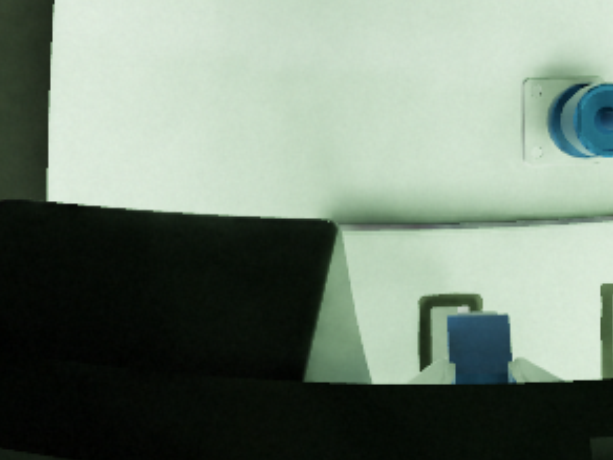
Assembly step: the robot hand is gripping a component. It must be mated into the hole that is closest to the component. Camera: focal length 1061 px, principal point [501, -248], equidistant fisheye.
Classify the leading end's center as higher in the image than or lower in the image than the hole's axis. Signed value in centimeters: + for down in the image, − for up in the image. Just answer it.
-0.38

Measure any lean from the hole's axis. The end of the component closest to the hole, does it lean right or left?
It leans right.

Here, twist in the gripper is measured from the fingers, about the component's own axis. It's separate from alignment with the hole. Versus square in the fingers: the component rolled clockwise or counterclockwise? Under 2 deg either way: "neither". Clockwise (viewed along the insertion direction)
neither

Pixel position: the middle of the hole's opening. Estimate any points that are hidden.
[451, 355]

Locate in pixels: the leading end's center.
[478, 364]

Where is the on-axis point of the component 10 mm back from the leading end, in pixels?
[479, 378]

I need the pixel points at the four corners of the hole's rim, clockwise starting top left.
[430, 307], [470, 305], [471, 401], [432, 404]

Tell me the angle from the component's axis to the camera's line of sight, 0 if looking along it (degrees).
14

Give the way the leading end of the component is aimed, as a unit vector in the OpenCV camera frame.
[-0.04, 0.33, 0.94]

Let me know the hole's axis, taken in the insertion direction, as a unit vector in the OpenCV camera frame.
[-0.25, 0.33, 0.91]

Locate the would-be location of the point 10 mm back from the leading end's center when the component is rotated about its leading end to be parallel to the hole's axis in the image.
[493, 377]

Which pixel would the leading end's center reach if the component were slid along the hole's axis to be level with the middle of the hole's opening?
[448, 336]
